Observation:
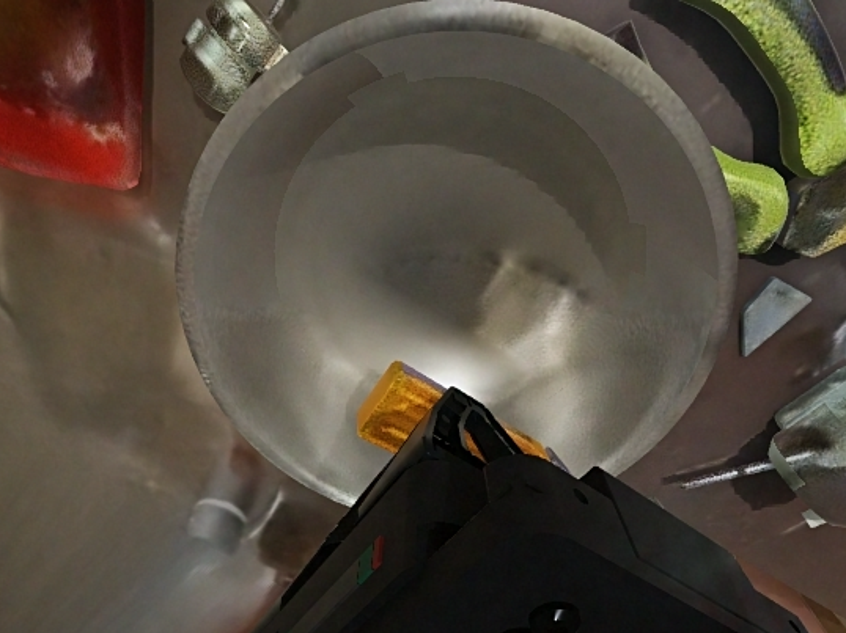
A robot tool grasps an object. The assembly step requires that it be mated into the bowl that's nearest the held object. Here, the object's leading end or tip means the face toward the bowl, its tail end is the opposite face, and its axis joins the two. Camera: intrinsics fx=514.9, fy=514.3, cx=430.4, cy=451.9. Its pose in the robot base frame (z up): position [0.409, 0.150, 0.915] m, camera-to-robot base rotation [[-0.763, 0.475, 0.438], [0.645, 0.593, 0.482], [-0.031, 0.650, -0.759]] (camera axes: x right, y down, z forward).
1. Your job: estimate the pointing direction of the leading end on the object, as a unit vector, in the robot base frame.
[0.15, -0.08, -0.99]
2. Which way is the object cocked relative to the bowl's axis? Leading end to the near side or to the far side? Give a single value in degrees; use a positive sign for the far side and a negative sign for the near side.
2
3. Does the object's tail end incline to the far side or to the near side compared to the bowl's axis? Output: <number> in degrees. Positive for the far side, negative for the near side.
-2
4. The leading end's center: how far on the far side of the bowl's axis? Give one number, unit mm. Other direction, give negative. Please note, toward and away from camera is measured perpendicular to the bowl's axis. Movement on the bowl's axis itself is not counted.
28.9
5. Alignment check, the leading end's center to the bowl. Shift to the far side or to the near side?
near side
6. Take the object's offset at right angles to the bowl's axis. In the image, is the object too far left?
No
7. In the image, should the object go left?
Yes
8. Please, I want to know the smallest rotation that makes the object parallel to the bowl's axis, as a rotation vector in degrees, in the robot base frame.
[4, 9, 0]
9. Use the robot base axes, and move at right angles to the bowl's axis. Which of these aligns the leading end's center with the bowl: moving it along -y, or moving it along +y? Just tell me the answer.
-y
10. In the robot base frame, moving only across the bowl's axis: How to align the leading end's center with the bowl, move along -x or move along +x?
-x
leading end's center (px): (476, 442)
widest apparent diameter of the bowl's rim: 521 px
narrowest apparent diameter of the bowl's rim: 482 px
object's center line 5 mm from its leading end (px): (479, 451)
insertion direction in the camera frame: [0.03, -0.65, 0.76]
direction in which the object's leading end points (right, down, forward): [-0.14, -0.61, 0.78]
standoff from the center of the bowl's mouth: 12.4 mm
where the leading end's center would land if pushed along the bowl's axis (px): (475, 420)
